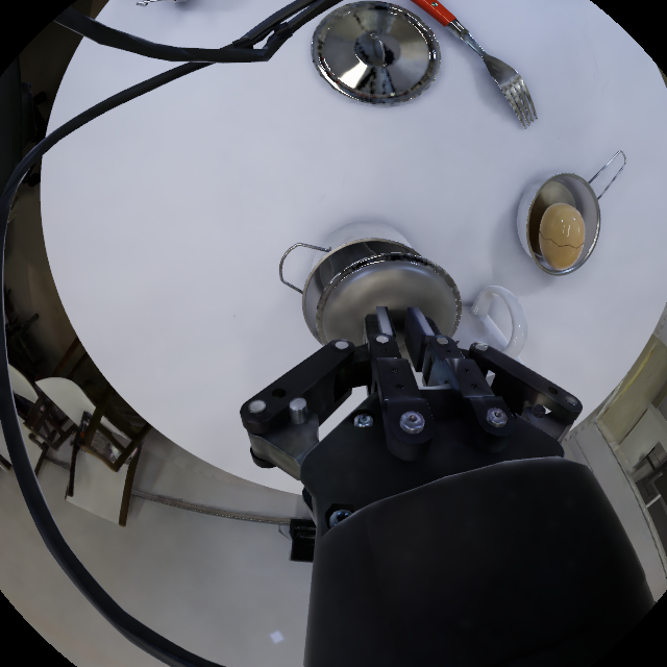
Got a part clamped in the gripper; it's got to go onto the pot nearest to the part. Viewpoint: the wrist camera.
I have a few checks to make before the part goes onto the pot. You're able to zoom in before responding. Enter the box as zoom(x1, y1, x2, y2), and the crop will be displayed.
zoom(260, 170, 520, 430)
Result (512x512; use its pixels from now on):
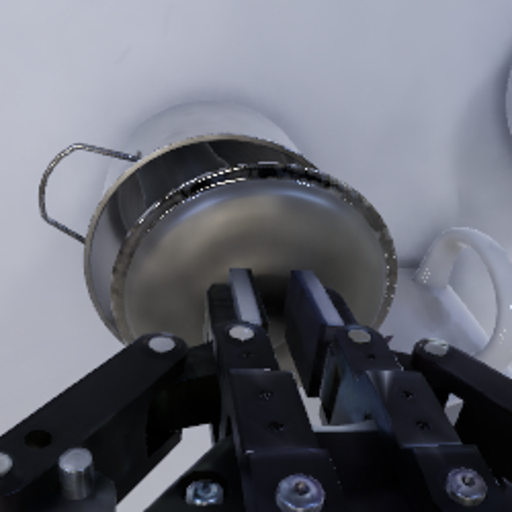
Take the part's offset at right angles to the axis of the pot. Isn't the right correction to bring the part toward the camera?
Yes
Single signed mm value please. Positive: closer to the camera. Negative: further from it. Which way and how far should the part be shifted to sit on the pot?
6.2
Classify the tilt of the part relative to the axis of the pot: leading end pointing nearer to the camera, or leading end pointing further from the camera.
Nearer
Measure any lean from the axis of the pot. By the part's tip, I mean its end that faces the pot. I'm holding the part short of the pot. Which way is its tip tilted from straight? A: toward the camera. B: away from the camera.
A
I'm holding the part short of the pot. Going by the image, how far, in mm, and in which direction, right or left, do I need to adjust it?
9.4 mm, left
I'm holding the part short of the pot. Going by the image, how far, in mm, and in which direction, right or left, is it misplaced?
9.4 mm, right
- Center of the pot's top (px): [221, 268]
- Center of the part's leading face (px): [257, 297]
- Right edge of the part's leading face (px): [397, 266]
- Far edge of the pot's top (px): [248, 373]
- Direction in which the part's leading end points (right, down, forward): [0.03, -0.64, 0.76]
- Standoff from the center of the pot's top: 13.2 mm
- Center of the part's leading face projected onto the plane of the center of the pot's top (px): [251, 277]
